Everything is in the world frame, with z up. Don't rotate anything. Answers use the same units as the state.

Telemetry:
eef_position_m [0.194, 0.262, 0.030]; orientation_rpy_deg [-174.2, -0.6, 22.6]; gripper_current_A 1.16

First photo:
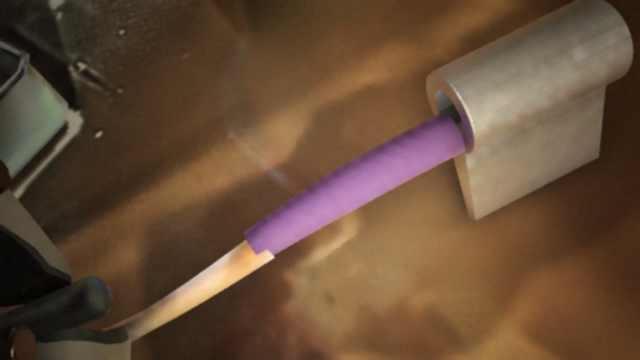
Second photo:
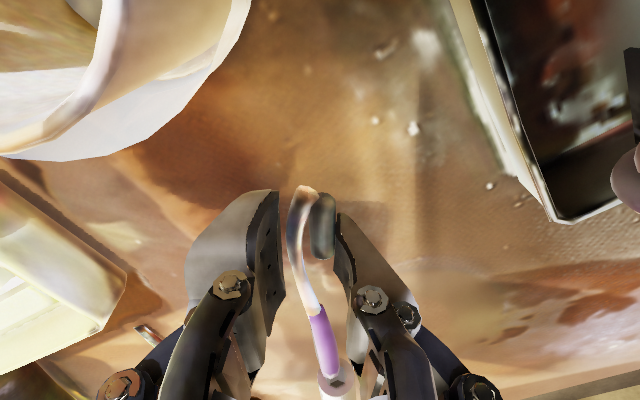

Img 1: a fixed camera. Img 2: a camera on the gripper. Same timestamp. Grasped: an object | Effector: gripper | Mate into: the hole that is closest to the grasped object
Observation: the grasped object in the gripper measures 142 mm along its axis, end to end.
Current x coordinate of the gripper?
0.194 m

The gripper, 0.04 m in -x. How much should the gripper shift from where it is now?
[-0.040, 0.000, 0.000]
